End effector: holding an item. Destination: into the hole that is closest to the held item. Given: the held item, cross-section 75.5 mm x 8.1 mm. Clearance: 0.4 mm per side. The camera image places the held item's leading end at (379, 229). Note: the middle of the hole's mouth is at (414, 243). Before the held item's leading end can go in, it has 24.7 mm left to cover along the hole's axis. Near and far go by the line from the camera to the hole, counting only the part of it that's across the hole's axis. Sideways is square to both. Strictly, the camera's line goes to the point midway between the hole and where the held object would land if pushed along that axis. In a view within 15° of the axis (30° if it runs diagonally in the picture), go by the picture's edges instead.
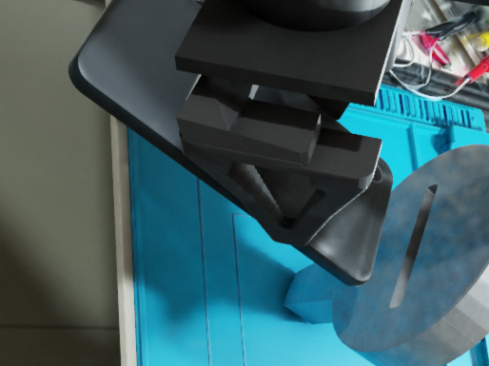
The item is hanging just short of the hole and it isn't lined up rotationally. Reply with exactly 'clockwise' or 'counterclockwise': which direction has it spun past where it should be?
counterclockwise
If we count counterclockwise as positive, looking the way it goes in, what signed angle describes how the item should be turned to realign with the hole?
-7°
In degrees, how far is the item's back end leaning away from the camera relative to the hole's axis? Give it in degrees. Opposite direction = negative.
-1
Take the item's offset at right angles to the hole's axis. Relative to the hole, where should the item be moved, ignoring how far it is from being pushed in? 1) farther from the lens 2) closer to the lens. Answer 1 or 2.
1
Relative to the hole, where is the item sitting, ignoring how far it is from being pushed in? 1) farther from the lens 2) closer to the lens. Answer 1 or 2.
2
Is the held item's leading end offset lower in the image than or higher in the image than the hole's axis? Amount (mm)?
lower, 5 mm
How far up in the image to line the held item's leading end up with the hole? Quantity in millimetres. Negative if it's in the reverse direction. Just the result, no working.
+5
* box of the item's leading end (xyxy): [361, 178, 394, 286]
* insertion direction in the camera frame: [0.74, 0.55, 0.39]
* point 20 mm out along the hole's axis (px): (386, 220)
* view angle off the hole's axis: 61°
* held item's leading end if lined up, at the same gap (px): (379, 215)
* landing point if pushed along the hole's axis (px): (414, 257)
